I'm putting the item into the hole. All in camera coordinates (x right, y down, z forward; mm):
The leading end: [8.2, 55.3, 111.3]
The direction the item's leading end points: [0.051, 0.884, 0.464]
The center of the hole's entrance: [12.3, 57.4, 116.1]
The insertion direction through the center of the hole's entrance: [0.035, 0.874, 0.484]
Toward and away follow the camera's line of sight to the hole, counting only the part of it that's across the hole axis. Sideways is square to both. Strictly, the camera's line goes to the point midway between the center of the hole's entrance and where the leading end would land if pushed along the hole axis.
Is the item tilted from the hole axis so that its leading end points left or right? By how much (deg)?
right, 1 degree
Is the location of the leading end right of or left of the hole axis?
left
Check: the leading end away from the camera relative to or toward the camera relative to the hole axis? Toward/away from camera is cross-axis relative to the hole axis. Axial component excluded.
toward
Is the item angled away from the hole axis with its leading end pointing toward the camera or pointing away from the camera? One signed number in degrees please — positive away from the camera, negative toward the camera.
-1
